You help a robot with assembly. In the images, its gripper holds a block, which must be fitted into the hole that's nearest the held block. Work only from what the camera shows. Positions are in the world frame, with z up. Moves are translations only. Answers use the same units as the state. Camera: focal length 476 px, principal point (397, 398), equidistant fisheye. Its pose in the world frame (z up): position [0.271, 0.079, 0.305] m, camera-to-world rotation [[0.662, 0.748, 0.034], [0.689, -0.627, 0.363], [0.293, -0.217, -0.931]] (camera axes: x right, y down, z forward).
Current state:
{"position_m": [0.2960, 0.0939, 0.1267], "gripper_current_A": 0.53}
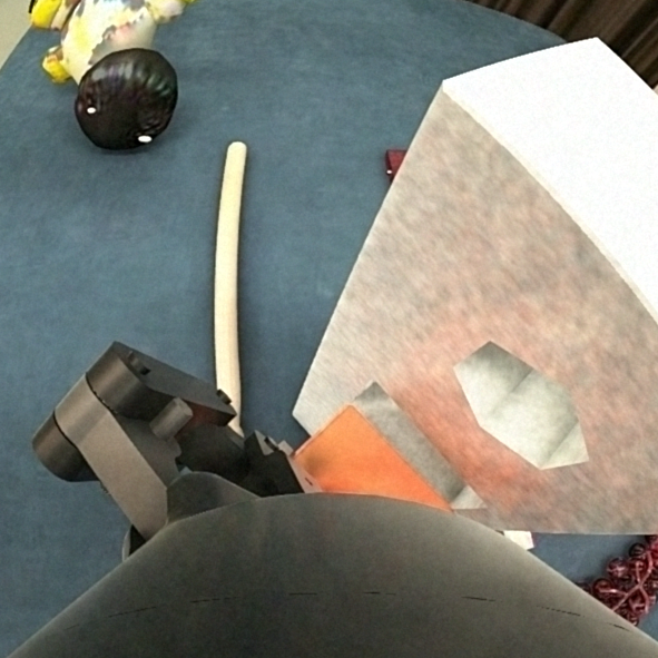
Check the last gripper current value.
0.53 A
